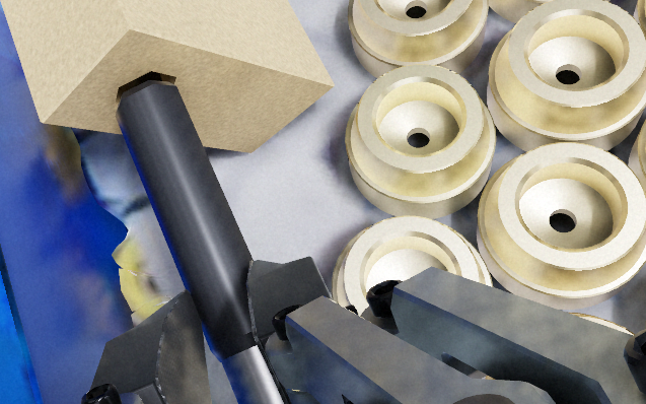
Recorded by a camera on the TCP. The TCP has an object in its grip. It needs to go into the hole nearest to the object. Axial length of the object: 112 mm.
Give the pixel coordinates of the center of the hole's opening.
(145,92)
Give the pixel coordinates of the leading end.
(142,94)
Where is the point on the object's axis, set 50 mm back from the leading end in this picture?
(222,281)
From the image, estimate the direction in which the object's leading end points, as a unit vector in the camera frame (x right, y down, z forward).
[-0.37, -0.88, 0.30]
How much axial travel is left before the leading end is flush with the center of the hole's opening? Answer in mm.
1 mm
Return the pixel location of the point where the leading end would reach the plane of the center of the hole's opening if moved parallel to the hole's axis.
(141,90)
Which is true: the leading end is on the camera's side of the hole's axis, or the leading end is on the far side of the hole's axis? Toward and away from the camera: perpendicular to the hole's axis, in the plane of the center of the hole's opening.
Camera's side
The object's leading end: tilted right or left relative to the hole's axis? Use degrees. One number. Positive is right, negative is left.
-1
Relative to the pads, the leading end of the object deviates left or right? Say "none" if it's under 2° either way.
none
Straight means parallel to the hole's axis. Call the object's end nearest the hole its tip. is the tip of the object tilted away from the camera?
no
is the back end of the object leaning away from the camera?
yes
